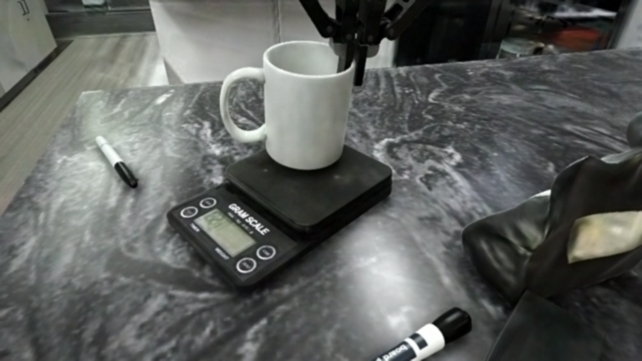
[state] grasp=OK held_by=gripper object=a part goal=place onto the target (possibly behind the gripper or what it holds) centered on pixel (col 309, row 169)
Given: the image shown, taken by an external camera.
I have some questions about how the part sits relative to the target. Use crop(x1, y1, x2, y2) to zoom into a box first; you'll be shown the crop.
crop(170, 0, 490, 320)
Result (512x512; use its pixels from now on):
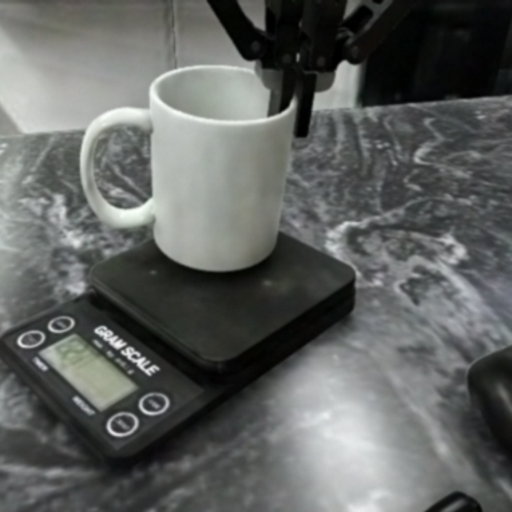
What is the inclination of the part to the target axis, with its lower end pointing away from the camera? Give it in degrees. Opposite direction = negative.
+5
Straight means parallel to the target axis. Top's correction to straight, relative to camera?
5° away from the camera.
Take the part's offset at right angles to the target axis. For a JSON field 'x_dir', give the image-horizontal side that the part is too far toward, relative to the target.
left
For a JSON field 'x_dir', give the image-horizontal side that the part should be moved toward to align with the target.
right
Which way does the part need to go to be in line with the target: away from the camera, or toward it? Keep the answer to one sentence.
It needs to go toward the camera.
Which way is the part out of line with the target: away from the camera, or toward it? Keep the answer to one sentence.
It is out of line away from the camera.
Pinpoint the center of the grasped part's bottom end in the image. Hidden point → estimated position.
(215, 235)
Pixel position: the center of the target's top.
(223, 270)
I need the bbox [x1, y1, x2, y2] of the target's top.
[78, 204, 367, 369]
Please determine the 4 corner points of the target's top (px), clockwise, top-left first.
(78, 269), (226, 204), (367, 271), (217, 369)
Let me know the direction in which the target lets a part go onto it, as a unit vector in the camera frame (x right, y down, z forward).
[-0.01, 0.82, 0.58]
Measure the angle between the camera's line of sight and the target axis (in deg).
57 degrees
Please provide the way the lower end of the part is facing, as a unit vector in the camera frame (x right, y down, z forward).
[-0.08, 0.77, 0.64]
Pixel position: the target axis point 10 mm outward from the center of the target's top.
(222, 257)
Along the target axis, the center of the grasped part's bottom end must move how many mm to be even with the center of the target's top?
11.2 mm
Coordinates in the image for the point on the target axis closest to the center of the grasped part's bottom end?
(222, 255)
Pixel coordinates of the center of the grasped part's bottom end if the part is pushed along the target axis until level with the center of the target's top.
(215, 250)
